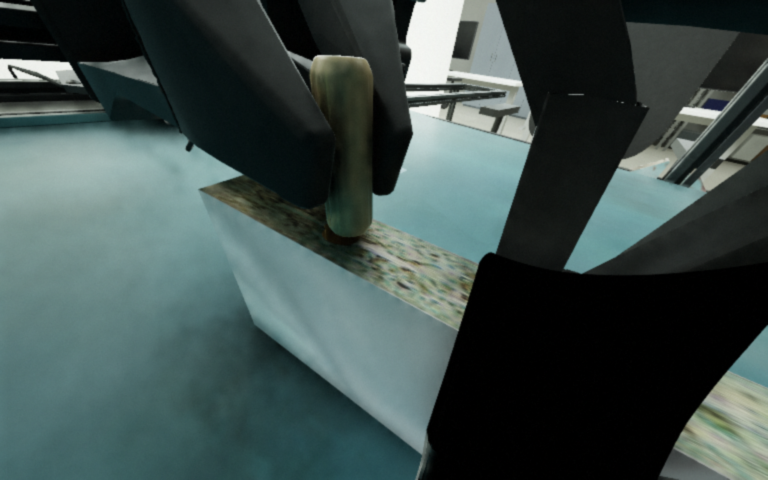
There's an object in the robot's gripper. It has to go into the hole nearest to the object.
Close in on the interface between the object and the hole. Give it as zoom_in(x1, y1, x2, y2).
zoom_in(220, 10, 530, 320)
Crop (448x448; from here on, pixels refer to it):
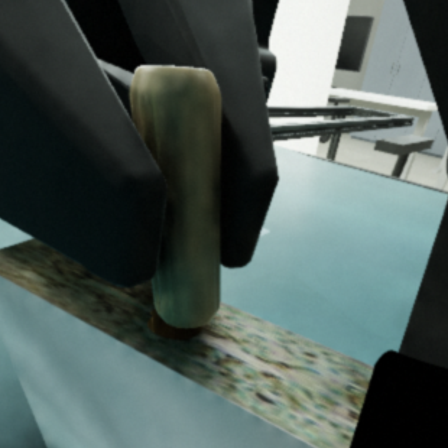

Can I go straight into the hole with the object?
No. Swing the object's top 3 deg right and 5 deg closer to the camera, pivoting on its bottom. Shift the object 1.5 mm left and 2.7 mm farther from the camera. Then guide it straight in.

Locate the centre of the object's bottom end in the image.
x=188, y=316

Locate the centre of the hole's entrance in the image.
x=176, y=320

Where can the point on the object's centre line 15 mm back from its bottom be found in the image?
x=181, y=189

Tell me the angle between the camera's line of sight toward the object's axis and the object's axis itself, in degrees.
59

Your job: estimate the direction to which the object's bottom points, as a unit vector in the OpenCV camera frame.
[-0.03, 0.83, 0.56]

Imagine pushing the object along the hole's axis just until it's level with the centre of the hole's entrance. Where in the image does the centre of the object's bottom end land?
x=188, y=333
